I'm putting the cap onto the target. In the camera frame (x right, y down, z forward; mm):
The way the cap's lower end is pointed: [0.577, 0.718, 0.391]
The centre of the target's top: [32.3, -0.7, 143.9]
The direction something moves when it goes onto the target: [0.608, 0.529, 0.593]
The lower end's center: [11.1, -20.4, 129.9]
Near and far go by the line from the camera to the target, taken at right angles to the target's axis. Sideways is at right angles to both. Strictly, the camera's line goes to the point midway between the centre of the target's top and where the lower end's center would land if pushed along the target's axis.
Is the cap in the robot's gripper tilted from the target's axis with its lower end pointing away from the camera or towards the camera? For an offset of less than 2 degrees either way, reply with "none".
towards
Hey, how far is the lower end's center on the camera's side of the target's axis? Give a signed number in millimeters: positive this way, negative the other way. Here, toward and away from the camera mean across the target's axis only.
-5.9
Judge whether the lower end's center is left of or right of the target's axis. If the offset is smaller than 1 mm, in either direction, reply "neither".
neither
